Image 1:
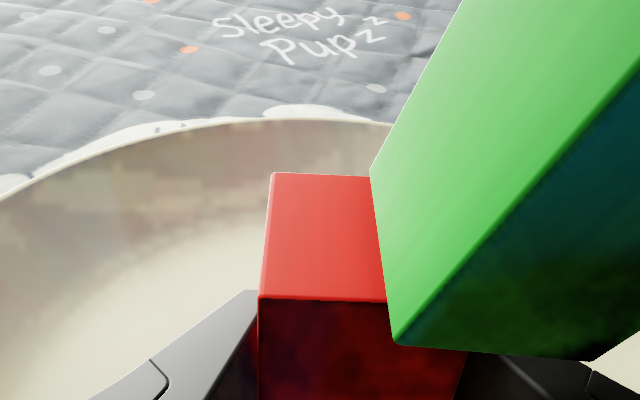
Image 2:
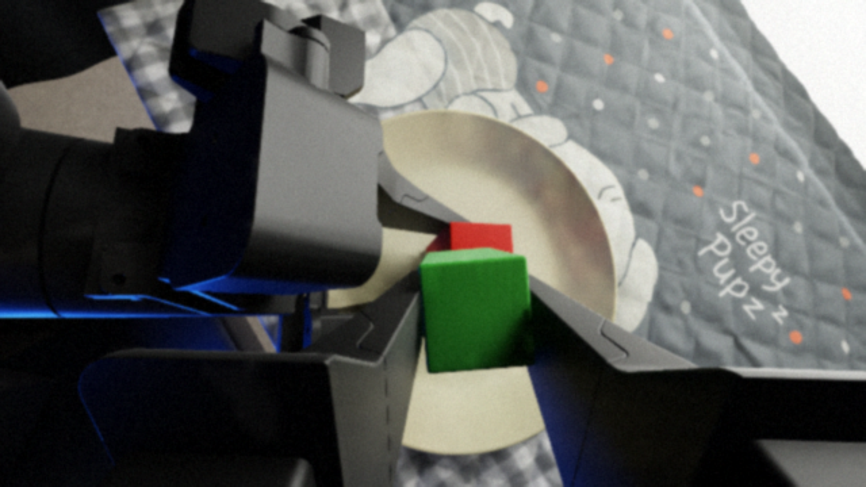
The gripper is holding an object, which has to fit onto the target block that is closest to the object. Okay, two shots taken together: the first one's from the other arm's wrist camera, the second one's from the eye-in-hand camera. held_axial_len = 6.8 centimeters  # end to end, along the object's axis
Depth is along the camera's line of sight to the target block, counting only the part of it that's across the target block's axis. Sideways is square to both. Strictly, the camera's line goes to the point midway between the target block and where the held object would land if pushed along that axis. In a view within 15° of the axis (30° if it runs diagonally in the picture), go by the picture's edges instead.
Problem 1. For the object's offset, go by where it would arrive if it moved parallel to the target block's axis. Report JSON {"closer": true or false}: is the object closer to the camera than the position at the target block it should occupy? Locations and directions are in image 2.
{"closer": true}
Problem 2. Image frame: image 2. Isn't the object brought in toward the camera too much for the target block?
Yes
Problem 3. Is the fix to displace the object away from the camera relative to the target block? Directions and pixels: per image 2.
Yes
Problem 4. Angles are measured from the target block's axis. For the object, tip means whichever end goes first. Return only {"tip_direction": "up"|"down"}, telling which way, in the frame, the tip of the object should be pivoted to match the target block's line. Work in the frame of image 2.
{"tip_direction": "down"}
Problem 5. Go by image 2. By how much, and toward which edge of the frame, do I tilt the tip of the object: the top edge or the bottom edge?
7° toward the bottom edge
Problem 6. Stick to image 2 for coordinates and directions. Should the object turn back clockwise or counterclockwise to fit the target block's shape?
clockwise
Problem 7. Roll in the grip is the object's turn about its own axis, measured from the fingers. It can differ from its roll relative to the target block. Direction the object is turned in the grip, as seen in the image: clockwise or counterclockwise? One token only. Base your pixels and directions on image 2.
counterclockwise
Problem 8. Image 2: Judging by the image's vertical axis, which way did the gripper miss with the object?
Down
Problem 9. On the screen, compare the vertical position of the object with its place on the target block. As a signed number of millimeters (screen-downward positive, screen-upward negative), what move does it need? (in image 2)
-6 mm
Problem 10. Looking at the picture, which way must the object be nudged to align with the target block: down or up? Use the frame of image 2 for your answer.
Up
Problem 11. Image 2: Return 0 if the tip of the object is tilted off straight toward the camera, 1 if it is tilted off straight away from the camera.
1
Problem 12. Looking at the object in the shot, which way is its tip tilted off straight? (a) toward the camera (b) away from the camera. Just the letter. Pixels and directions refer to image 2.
b
